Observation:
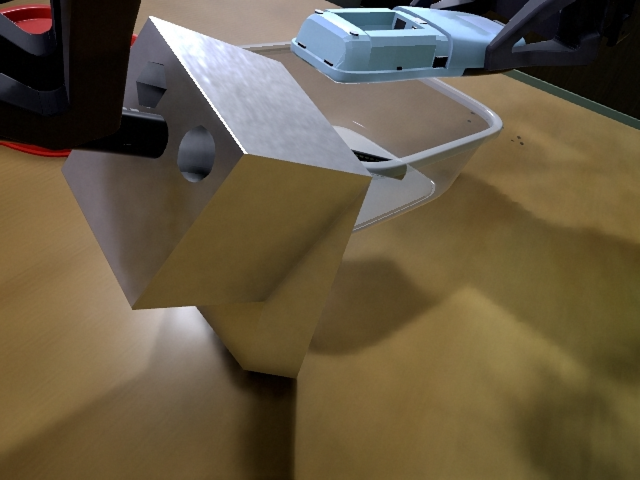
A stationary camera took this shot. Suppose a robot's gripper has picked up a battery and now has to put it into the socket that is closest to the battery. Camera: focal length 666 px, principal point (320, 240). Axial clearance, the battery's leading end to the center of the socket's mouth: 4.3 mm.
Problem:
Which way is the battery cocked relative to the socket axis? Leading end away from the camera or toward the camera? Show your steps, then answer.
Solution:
Leading end at (162, 137)
10 mm back along its center line: (123, 132)
If it were straight, that would be at (126, 131)
The difference has a component of 3.0 px away from the camera
At about 2.67 px/mm, that's 3.0 / 2.67 = 1.1 mm
Its back end leans asin(1.1 / 10) = 6° that way, so its leading end points toward the camera
So: Toward
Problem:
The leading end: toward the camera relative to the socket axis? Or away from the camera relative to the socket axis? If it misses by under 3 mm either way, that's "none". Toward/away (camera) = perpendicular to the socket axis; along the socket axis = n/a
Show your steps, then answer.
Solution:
Leading end at (162, 137), socket at (195, 154)
Gap along the axis ≈ 4.3 mm
Pushed straight in, it lands at (177, 140)
Its miss has a component of 20.7 px away from the camera
Scale that way ≈ 2.77 px/mm
Offset = 20.7 / 2.77 = 7.5 mm
So: Away
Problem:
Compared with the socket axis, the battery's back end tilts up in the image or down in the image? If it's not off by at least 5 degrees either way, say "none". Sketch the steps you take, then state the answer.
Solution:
Leading end at (162, 137)
10 mm back along its center line: (123, 132)
If it were straight, that would be at (126, 131)
The difference has a component of 1.7 px down in the image
At about 4.5 px/mm, that's 1.7 / 4.5 = 0.4 mm
Its back end leans asin(0.4 / 10) = 2° that way, so its leading end points up in the image
So: none
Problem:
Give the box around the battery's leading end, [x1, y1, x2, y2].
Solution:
[151, 116, 174, 158]
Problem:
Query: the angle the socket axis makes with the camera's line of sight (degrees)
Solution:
49 degrees
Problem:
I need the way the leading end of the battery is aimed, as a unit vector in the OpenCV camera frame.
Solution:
[0.71, 0.01, 0.71]
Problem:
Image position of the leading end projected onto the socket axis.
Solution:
(181, 151)
